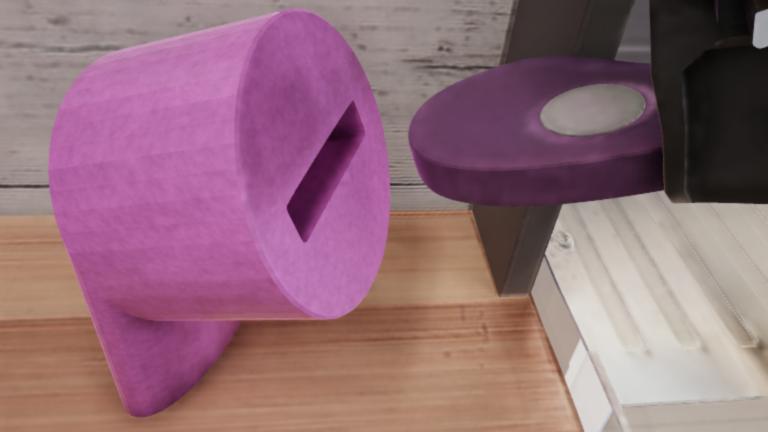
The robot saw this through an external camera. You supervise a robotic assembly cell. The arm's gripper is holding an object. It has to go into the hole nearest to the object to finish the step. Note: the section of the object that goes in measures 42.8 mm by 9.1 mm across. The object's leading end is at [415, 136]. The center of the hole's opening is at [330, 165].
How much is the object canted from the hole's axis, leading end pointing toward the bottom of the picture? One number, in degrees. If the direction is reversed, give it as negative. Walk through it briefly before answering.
Leading end at [415, 136]
30 mm back along its center line: [561, 120]
If it were straight, that would be at [561, 116]
The difference has a component of 3.5 px toward the bottom of the picture
At about 5.24 px/mm, that's 3.5 / 5.24 = 0.7 mm
Its rear end leans asin(0.7 / 30) = 1° that way, so its leading end points toward the top of the picture
=> -1

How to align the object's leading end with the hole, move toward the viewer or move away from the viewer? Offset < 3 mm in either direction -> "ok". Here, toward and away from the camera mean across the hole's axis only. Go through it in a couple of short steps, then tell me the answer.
Leading end at [415, 136], hole at [330, 165]
Gap along the axis ≈ 22.2 mm
Pushed straight in, it lands at [324, 148]
Its miss has a component of 4.5 px toward the viewer
Scale that way ≈ 2.07 px/mm
Offset = 4.5 / 2.07 = 2.2 mm
=> ok

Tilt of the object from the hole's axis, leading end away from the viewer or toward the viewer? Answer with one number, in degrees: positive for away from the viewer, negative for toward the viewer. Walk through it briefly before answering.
If it were straight, the object would be seen about 70° from end-on
It's seen about 69° from end-on
Its rear end leans 70 - 69 = 1° toward the viewer, so its leading end points away from the viewer
=> 1

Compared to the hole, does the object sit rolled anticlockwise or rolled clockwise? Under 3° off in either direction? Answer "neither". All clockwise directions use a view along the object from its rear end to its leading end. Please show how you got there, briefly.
Across its leading end, its midline runs from [410, 118] to [421, 153]
Matched to the hole, that would run from [410, 118] to [421, 153]
So it's rolled about 0°
=> neither

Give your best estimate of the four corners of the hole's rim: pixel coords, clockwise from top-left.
[352, 98], [366, 133], [304, 245], [284, 206]

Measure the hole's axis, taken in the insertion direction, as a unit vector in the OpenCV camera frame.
[-0.91, 0.07, 0.40]

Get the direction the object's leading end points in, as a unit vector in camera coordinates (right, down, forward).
[-0.91, 0.05, 0.42]

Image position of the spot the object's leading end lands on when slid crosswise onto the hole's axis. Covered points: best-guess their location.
[421, 154]

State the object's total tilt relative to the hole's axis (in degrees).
2
